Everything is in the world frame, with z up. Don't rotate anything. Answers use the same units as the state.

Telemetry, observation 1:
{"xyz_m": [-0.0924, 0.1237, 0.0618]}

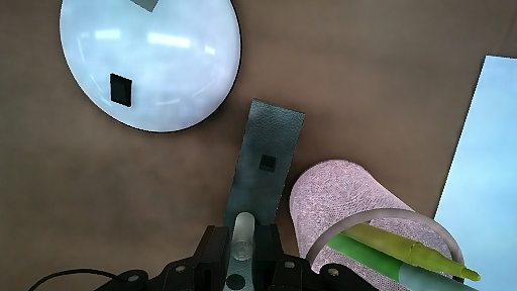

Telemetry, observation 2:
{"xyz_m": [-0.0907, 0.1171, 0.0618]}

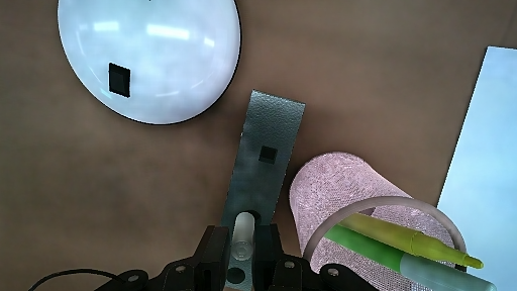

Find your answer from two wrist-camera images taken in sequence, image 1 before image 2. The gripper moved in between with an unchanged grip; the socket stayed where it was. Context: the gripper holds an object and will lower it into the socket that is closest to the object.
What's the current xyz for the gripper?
[-0.0907, 0.1171, 0.0618]
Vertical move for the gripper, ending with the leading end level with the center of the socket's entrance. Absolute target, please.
[-0.0907, 0.1171, 0.0592]
